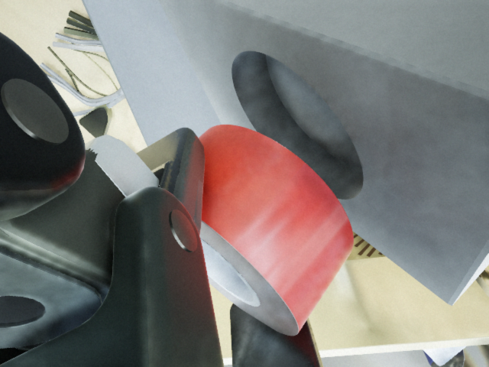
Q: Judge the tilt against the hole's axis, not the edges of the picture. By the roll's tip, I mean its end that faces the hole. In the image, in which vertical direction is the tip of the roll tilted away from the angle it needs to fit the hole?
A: Up

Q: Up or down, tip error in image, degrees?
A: Up 6°

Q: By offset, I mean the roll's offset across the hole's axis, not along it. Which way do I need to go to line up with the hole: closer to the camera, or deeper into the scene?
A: Deeper into the scene.

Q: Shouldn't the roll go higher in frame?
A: Yes

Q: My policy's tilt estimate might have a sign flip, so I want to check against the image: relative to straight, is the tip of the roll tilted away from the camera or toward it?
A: The tip is tilted away from the camera.
